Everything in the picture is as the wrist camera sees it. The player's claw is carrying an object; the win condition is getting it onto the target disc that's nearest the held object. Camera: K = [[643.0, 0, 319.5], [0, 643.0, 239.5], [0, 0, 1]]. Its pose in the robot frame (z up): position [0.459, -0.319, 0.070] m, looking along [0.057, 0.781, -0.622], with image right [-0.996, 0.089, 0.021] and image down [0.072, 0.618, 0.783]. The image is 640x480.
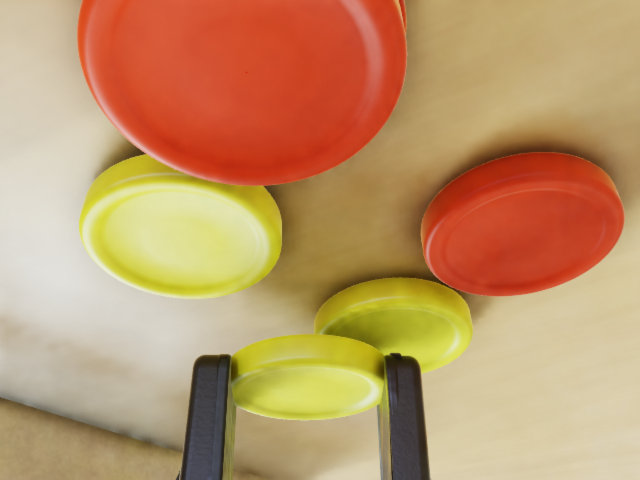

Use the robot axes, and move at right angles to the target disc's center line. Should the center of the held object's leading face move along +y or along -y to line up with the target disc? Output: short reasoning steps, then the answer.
Move right ≈ 17.2 mm, along [-1.00, 0.02, 0.00]
Move to the far side ≈ 1.1 mm, along [0.02, 1.00, 0.00]
y: 17.2 × 0.02 + 1.1 × 1.0 = 1.4 mm
=> +y
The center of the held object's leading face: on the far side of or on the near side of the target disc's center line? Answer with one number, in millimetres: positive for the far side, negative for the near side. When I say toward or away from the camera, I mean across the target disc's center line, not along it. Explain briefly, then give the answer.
Leading end at x=307, y=367, target disc at x=393, y=344
Gap along the axis ≈ 4.7 mm
Pushed straight on, it lands at x=307, y=345
Its miss has a component of 2.8 px to the near side
Scale that way ≈ 2.46 px/mm
Offset = 2.8 / 2.46 = 1.1 mm
=> -1.1
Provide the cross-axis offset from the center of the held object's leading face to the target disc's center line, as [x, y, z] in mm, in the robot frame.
[-17.1, 1.6, 0.0]
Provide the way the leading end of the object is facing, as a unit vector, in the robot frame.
[-0.01, -0.09, -1.00]
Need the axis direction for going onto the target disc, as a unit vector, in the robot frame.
[0.00, 0.00, -1.00]
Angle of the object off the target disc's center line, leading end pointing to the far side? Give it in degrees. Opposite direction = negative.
-5
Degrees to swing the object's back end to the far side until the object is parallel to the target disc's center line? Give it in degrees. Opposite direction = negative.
-5
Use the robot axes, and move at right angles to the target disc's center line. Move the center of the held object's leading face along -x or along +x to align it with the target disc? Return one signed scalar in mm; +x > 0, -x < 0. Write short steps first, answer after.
Move right ≈ 17.2 mm, along [-1.00, 0.02, 0.00]
Move to the far side ≈ 1.1 mm, along [0.02, 1.00, 0.00]
x: 17.2 × -1.0 + 1.1 × 0.02 = -17.2 mm
=> -17.2
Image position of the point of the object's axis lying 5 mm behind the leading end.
x=308, y=391
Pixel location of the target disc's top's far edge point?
x=391, y=380
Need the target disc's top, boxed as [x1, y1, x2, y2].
[314, 301, 474, 379]
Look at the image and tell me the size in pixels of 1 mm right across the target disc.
5.0
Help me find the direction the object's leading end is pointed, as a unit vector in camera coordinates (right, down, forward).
[-0.02, -0.83, 0.55]
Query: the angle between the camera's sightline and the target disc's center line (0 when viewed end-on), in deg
61°
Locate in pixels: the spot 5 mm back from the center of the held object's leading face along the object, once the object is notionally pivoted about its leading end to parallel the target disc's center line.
x=308, y=390
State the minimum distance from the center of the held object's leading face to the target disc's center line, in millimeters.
17.2 mm
